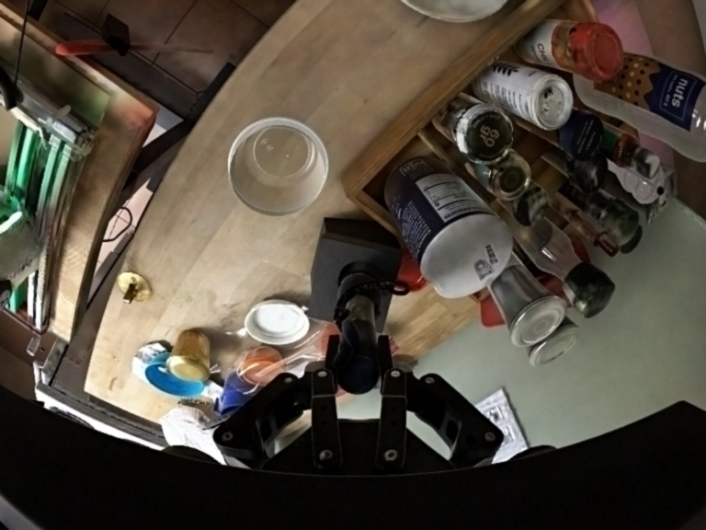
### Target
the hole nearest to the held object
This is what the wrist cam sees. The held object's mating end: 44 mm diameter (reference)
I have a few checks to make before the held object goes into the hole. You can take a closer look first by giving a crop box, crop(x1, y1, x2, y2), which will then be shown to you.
crop(280, 210, 450, 380)
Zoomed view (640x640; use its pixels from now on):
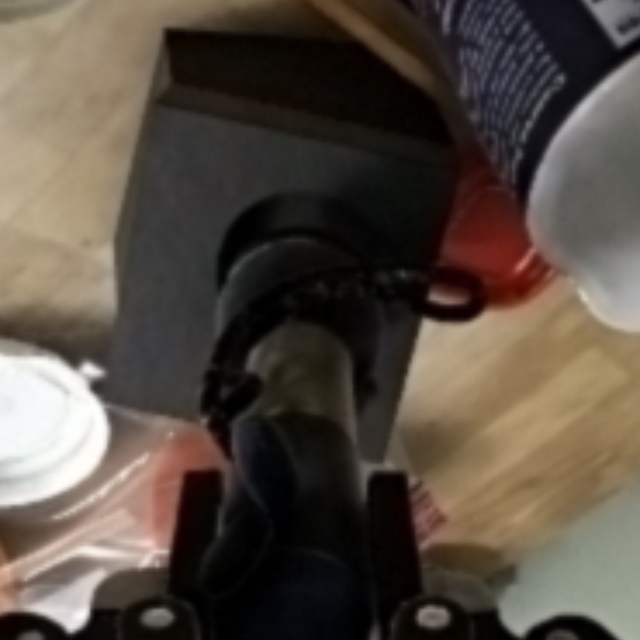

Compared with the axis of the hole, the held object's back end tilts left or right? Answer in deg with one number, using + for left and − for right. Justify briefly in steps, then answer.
Leading end at (301, 299)
50 mm back along its center line: (299, 376)
If it were straight, that would be at (286, 375)
The difference has a component of 13.5 px right
At about 4.27 px/mm, that's 13.5 / 4.27 = 3.2 mm
Its back end leans asin(3.2 / 50) = 4° that way, so its leading end points left
Answer: -4
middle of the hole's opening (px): (303, 275)
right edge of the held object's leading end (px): (377, 312)
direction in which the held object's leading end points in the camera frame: [0.03, -0.29, 0.96]

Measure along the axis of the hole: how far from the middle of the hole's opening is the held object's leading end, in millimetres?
Hard to tell at this size: about 0 to 33 mm. A closer look would settle it.
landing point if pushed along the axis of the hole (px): (303, 286)
